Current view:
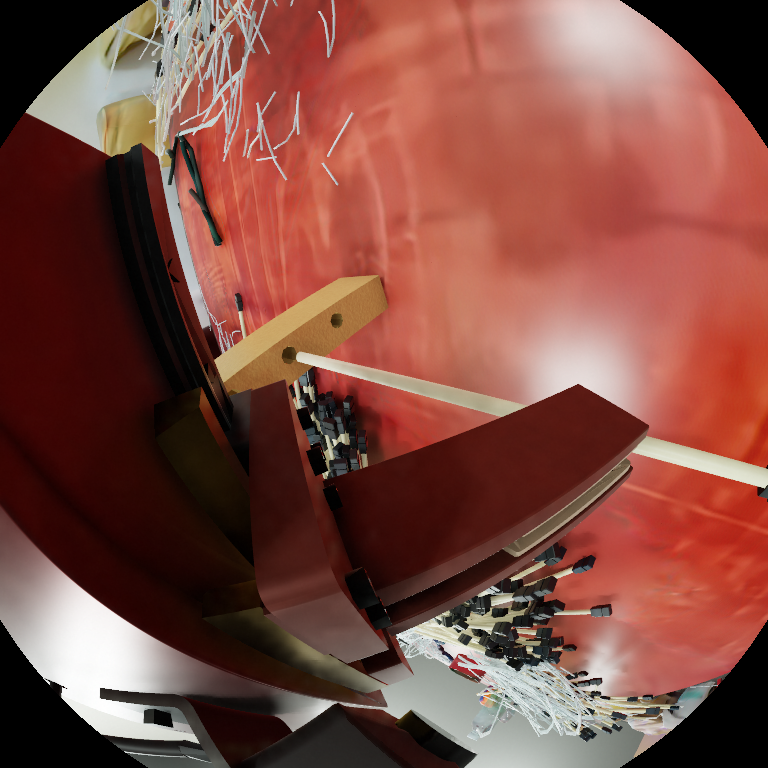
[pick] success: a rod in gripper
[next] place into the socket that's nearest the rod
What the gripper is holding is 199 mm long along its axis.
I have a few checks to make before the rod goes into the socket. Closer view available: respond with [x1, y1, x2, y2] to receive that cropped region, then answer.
[250, 300, 350, 400]
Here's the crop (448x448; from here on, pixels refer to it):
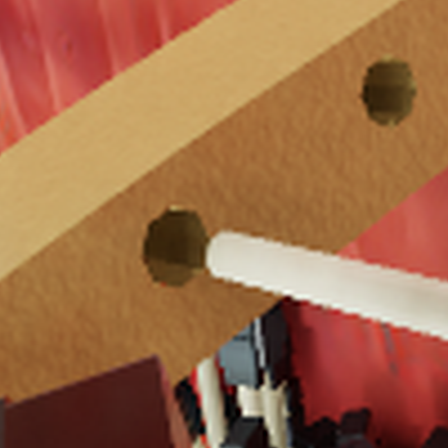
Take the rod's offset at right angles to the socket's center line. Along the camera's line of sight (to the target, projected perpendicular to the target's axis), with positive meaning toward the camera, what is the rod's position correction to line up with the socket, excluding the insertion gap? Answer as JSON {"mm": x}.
{"mm": -1.5}
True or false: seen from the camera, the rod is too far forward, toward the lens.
True
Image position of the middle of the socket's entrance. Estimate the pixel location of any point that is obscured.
(176, 247)
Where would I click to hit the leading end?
(225, 254)
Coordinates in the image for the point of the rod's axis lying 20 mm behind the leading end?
(343, 284)
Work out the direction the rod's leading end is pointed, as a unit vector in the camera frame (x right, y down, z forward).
[-0.75, -0.20, 0.63]
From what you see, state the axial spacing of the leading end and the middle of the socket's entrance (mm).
12.0
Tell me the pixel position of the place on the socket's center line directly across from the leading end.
(236, 260)
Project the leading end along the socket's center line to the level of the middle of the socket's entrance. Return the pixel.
(166, 242)
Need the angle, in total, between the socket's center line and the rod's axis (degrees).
1
